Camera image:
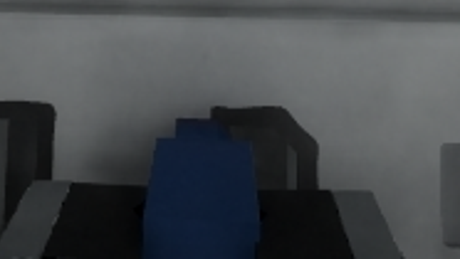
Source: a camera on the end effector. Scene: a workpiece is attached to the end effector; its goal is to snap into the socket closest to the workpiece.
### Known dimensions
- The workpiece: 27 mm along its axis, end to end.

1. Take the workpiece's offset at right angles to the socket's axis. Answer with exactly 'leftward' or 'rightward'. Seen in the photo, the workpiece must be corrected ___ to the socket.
rightward
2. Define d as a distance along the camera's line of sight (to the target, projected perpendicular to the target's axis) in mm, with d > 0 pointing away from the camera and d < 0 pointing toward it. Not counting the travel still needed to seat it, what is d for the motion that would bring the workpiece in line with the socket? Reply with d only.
4
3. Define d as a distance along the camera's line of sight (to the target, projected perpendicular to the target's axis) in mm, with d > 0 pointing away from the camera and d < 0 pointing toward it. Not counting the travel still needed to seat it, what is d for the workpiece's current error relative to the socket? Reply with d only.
-4
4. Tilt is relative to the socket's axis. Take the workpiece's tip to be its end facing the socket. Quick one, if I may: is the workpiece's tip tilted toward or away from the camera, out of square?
Toward
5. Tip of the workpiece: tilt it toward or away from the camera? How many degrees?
Away, 7°
